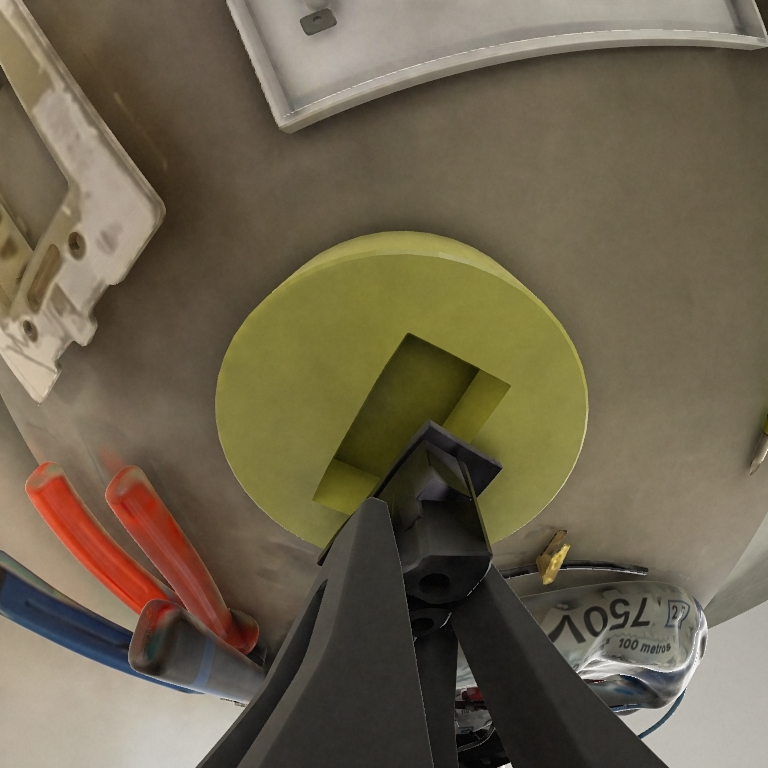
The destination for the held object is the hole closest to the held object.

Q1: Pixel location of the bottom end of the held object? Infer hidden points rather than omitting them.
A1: (403, 514)
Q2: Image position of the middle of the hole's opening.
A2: (401, 450)
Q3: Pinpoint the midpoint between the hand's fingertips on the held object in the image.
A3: (403, 533)
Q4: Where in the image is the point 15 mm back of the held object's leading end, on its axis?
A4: (412, 567)
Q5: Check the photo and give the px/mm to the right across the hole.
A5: 5.3
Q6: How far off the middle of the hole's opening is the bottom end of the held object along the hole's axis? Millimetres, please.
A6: 3.9 mm
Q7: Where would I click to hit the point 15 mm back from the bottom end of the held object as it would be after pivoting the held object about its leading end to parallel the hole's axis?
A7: (403, 574)
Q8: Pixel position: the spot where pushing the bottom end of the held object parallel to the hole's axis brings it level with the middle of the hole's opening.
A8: (404, 500)
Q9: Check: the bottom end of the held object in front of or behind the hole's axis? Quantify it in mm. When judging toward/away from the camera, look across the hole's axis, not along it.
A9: Behind, 13.5 mm
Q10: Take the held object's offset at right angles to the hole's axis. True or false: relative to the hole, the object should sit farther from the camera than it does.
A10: False
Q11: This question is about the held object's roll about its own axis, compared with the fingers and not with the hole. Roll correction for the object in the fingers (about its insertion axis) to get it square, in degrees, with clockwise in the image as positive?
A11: -7°
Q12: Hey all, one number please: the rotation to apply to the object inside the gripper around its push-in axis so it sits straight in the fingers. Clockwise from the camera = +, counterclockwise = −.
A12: -7°
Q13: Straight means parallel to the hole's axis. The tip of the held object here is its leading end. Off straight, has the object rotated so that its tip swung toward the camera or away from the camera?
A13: Away from the camera
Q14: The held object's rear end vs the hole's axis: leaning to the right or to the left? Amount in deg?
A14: Right, 6 degrees
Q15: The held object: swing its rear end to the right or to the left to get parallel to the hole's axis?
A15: Left
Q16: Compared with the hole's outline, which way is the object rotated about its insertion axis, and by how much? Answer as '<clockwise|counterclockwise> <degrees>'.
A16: clockwise 7
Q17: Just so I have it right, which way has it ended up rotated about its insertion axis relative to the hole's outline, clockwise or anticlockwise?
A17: Clockwise
